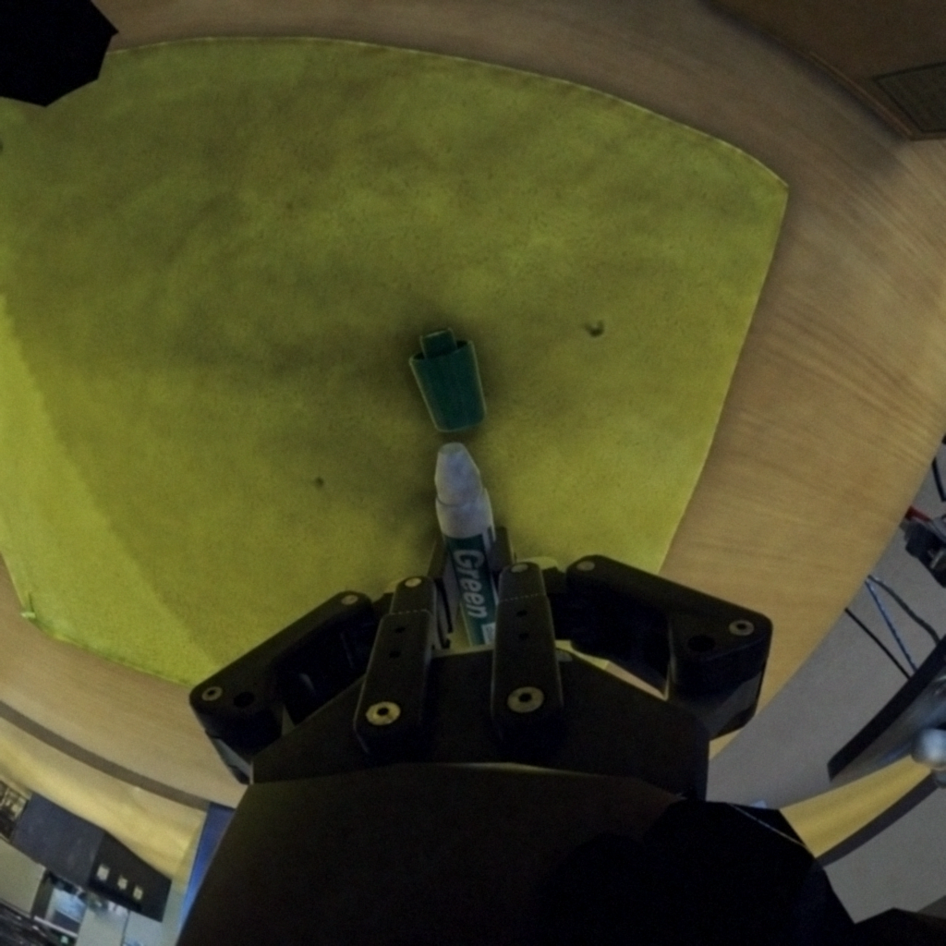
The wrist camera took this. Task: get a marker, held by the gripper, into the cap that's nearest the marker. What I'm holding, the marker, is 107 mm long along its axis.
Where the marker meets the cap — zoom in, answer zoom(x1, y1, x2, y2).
zoom(370, 380, 550, 560)
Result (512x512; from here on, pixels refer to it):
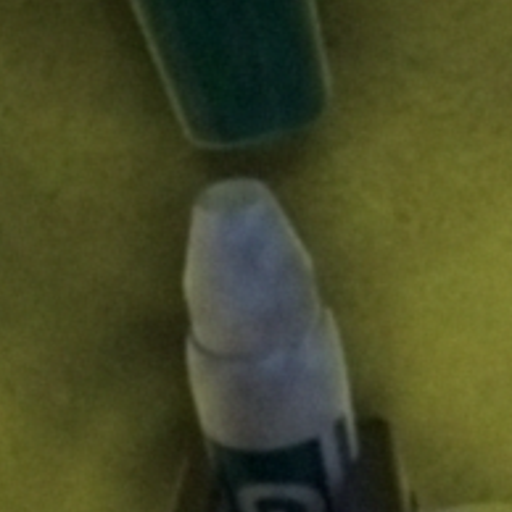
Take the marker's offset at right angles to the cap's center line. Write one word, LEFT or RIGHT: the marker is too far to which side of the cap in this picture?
LEFT
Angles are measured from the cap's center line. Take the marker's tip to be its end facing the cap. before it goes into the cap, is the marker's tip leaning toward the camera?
yes
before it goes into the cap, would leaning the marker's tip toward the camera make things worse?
yes
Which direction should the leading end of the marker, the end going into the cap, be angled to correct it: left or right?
left
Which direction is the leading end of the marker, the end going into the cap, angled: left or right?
right
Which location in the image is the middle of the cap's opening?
[259, 115]
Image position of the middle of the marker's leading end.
[231, 194]
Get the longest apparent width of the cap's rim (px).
137 px
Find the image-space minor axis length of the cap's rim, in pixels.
47 px
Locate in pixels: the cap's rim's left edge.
[193, 136]
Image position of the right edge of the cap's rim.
[325, 96]
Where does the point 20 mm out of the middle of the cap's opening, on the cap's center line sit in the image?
[306, 275]
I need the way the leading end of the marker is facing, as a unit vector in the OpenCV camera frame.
[-0.16, -0.86, -0.48]
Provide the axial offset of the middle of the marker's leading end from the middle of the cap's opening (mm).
7 mm
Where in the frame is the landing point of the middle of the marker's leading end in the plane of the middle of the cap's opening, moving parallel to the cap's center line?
[212, 135]
